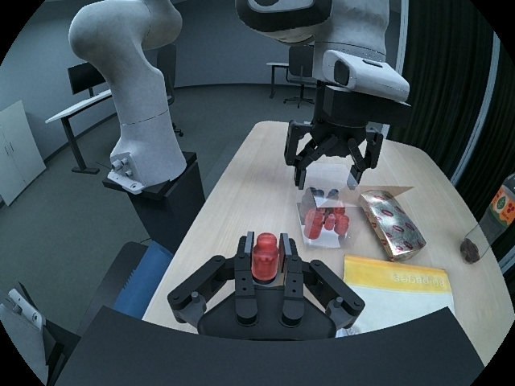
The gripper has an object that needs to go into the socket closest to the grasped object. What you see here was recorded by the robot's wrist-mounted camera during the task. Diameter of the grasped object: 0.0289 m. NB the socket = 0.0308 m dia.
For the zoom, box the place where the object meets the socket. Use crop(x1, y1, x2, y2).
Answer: crop(210, 200, 310, 300)
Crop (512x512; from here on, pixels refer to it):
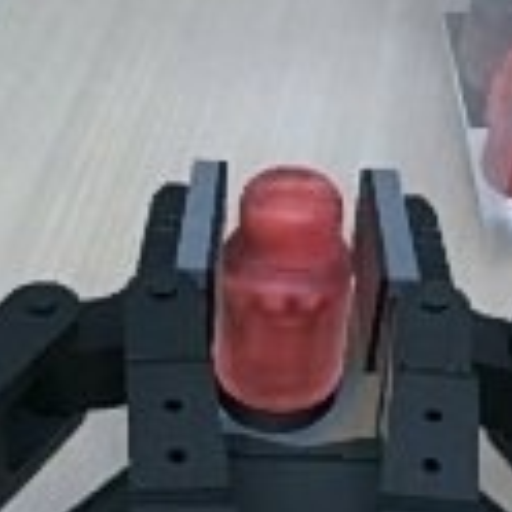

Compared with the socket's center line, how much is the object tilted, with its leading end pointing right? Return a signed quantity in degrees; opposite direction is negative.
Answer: -1

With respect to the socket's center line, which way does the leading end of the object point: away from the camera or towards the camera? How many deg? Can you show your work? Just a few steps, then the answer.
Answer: If it were straight, the object would be seen about 28° from end-on
It's seen about 41° from end-on
Its top leans 41 - 28 = 13° away from the camera, so its leading end points towards the camera
Final answer: 13° towards

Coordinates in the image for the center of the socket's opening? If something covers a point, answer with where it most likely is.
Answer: (276, 374)

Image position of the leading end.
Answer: (278, 365)

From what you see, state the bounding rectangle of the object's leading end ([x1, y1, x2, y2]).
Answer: [214, 320, 341, 413]

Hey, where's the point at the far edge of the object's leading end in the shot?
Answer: (281, 320)

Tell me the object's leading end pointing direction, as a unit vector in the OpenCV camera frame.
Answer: [-0.03, 0.90, 0.44]

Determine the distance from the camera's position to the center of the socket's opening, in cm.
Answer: 24.1 cm

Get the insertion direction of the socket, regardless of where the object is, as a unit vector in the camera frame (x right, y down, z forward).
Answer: [0.00, 0.77, 0.64]

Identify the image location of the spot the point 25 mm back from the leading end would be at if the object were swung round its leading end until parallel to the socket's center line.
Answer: (281, 310)

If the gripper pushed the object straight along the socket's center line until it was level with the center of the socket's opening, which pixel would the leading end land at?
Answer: (277, 376)
